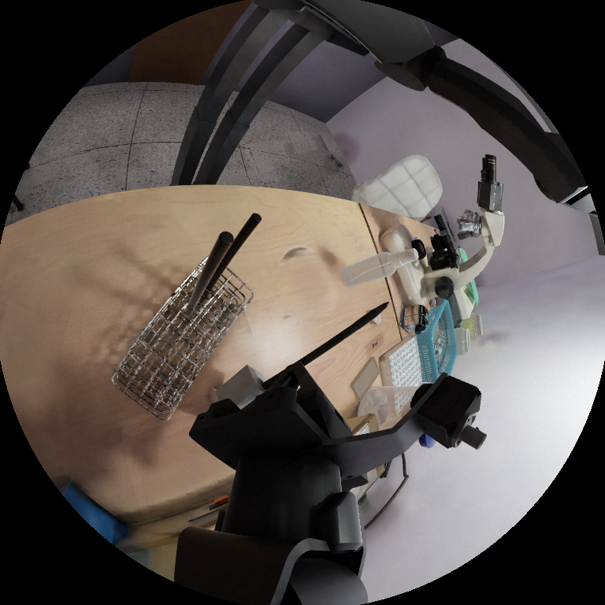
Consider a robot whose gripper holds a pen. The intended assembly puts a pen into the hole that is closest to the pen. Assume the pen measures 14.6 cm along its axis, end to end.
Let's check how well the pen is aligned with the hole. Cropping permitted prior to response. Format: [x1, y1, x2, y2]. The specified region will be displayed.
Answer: [210, 350, 310, 450]
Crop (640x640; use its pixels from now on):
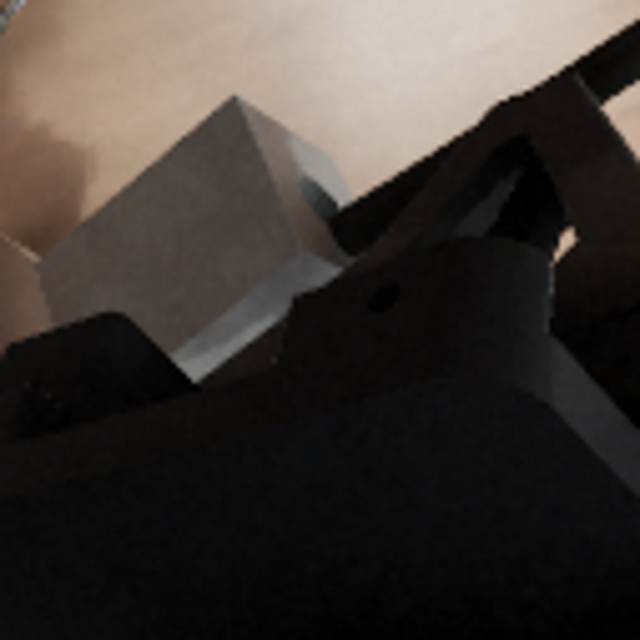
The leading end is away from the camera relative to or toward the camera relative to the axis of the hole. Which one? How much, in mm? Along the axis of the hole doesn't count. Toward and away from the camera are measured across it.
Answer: Unclear from this view: somewhere between 16.0 mm toward and 5.0 mm toward. A closer look or another angle would help.
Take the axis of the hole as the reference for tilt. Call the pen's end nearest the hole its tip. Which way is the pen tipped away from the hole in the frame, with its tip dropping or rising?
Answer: rising
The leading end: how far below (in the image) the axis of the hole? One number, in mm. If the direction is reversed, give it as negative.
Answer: +5.5
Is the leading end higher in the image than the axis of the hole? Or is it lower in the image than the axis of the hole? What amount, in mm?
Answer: 5.5 mm lower
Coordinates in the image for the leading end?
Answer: [340, 238]
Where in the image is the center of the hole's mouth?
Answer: [324, 205]
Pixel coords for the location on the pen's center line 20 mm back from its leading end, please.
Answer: [451, 171]
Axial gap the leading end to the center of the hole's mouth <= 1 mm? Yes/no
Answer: yes
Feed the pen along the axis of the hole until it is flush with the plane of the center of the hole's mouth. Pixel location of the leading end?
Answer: [335, 242]
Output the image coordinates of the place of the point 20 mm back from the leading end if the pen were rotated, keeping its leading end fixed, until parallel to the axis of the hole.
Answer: [440, 157]
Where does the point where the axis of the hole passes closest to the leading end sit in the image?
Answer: [328, 201]
